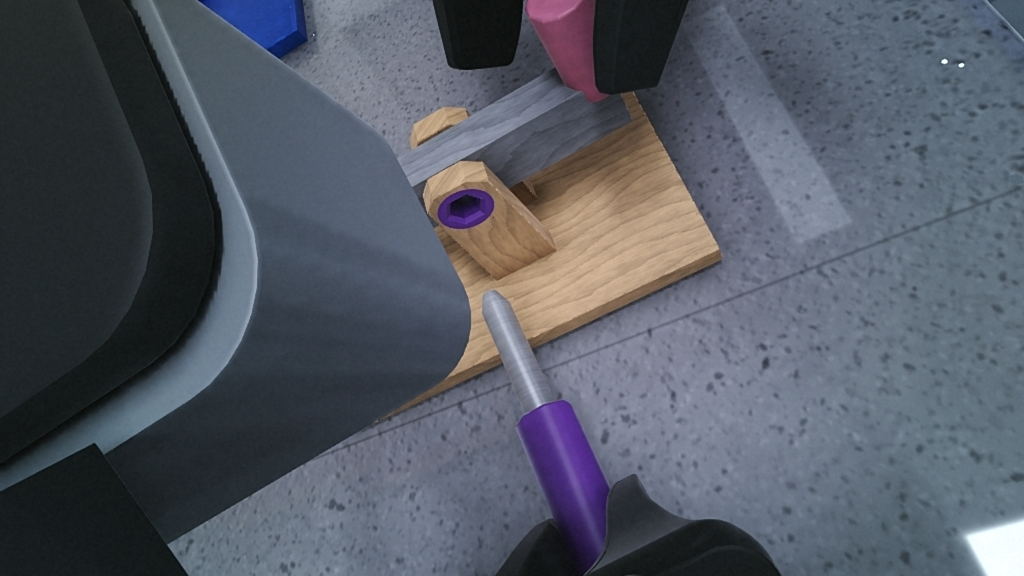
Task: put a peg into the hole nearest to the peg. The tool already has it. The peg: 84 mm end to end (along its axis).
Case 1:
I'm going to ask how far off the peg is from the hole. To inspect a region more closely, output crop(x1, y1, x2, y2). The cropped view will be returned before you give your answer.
crop(330, 130, 640, 440)
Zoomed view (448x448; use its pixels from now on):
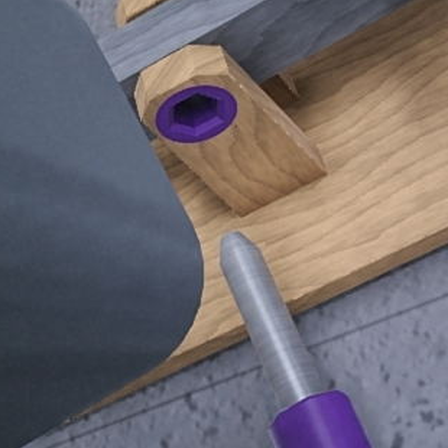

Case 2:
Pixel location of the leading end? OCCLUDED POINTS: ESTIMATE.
(230, 236)

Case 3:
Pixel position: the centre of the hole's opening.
(196, 114)

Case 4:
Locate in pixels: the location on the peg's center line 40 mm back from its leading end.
(316, 430)

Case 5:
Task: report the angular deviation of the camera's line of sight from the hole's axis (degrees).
49.4°

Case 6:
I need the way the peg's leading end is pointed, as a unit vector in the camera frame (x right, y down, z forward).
[-0.38, -0.81, 0.46]

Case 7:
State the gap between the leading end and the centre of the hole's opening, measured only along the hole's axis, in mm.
30.6 mm

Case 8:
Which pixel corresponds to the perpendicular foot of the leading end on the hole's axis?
(232, 235)

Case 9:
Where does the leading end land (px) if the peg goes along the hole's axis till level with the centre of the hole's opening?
(195, 114)

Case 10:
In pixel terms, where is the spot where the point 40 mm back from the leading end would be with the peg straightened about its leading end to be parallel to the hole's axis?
(287, 433)

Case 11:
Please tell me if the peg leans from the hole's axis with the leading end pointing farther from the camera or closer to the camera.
closer

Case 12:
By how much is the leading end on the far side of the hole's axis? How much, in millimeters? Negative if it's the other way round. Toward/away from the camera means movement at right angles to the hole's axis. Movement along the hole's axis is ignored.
0.1

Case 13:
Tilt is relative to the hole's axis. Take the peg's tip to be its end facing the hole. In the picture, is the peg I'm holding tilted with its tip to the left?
Yes

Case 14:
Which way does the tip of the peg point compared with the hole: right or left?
Left
